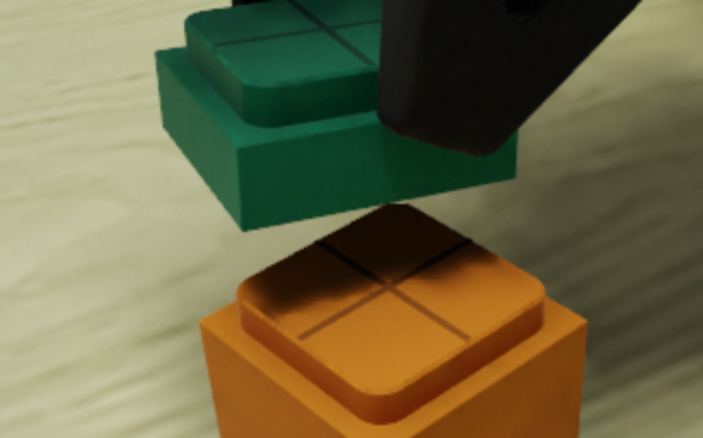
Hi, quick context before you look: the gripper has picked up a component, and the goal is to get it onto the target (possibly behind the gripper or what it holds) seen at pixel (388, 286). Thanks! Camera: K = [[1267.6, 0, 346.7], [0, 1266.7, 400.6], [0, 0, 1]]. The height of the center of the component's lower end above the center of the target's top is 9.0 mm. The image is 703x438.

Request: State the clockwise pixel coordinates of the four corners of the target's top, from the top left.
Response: (221, 286), (398, 192), (560, 287), (377, 402)

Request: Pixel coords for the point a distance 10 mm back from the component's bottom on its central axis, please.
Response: (327, 67)

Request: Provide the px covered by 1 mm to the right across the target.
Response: 8.9

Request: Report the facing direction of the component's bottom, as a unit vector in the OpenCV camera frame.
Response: [0.02, 0.83, 0.56]

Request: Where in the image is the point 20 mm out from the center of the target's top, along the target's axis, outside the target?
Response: (380, 130)

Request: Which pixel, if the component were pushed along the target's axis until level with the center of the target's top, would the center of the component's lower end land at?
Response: (335, 216)

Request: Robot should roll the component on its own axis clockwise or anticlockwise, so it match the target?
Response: anticlockwise

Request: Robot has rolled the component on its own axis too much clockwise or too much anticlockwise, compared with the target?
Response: clockwise

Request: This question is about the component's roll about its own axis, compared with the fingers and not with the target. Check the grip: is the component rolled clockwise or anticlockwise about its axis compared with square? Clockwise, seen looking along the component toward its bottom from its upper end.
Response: clockwise

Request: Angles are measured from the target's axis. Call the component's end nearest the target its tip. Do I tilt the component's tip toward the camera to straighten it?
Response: No.

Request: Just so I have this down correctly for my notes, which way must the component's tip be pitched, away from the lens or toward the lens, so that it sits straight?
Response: Away

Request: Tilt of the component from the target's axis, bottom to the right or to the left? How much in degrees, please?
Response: 3 degrees left

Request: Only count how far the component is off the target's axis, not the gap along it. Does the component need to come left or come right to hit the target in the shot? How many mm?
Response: Right, 5.6 mm

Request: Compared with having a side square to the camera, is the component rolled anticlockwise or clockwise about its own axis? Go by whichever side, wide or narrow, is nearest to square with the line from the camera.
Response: anticlockwise

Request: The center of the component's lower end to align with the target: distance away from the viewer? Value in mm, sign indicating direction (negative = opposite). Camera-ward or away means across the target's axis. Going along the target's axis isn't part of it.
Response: -14.6

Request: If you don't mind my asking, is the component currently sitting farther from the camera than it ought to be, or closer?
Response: farther
